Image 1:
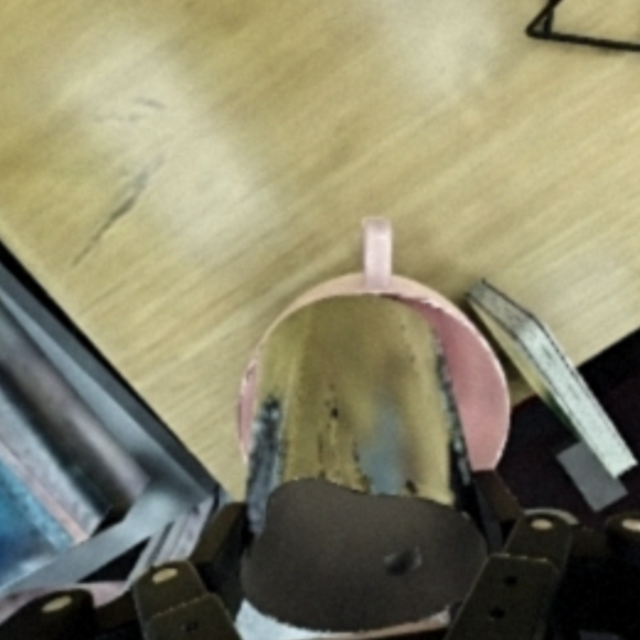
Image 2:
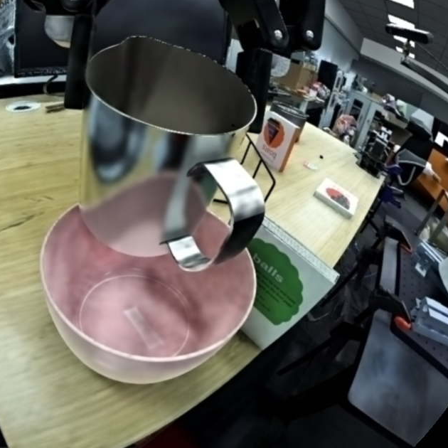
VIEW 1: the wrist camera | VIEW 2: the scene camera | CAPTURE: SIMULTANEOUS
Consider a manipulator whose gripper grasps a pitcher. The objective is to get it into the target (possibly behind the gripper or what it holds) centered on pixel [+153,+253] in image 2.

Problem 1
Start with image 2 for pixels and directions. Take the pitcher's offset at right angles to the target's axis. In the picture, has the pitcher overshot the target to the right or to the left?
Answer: It has overshot to the left.

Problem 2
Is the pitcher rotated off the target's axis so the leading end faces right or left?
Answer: Left

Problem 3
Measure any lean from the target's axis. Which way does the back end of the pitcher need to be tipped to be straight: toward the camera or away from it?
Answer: The back end needs to be tipped away from the camera.

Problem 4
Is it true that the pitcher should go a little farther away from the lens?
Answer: No

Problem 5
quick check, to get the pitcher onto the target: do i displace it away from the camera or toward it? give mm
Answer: toward the camera, 29.5 mm
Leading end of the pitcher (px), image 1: [354, 373]
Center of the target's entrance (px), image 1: [376, 424]
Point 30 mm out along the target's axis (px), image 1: [379, 459]
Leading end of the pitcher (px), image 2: [141, 197]
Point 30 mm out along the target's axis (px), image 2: [163, 213]
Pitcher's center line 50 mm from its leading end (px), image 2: [157, 138]
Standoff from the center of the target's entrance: 14.8 mm
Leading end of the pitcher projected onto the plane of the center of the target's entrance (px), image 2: [138, 216]
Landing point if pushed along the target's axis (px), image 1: [353, 361]
